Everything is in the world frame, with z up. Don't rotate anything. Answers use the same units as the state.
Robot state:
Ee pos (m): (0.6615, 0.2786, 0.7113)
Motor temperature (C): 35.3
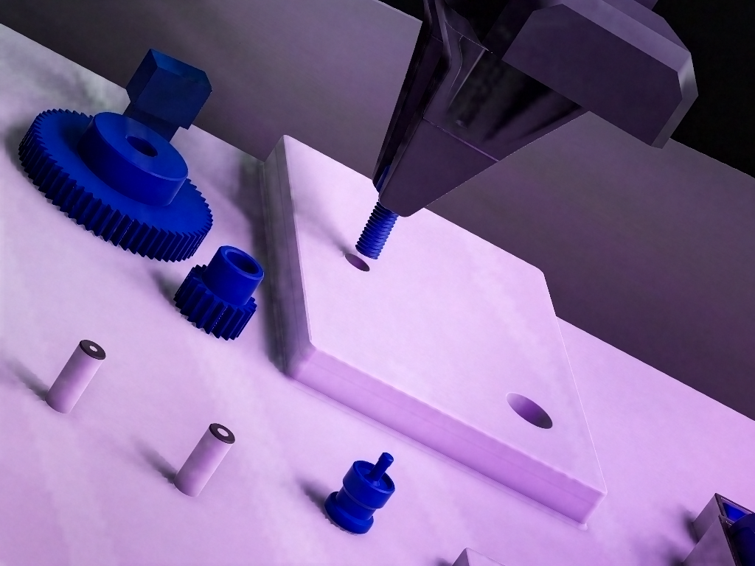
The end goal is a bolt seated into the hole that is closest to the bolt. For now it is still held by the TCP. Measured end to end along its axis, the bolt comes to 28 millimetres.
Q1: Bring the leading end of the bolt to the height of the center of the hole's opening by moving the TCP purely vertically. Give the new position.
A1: (0.6615, 0.2786, 0.7073)
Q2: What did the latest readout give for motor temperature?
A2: 35.3 C
